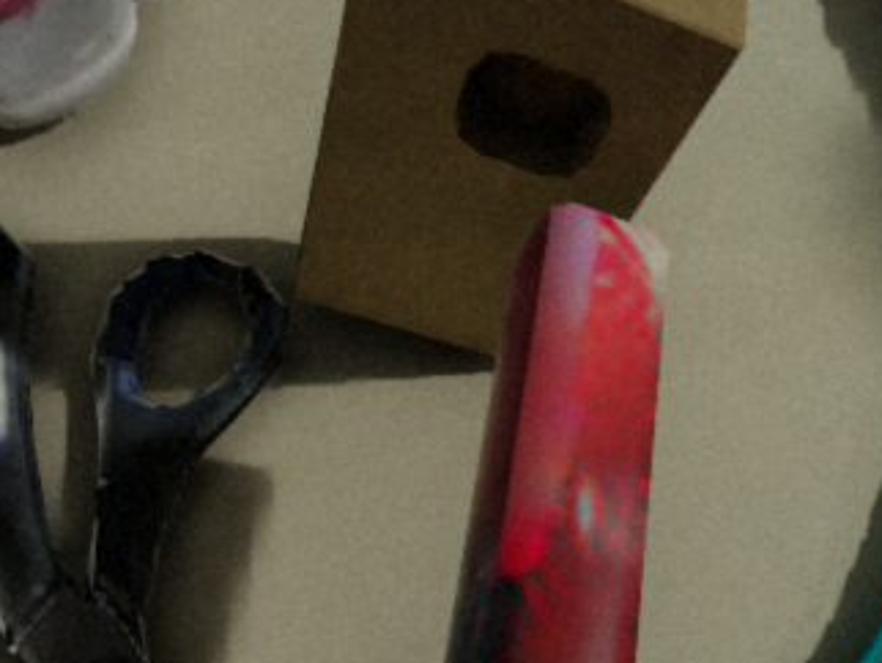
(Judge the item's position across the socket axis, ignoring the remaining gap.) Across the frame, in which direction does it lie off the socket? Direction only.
right
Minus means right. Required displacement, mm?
12.0 mm
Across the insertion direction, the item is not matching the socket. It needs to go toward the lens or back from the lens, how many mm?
Toward the lens, 5.2 mm.
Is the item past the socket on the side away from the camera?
Yes
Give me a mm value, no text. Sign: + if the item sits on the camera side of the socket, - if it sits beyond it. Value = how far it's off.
-5.2
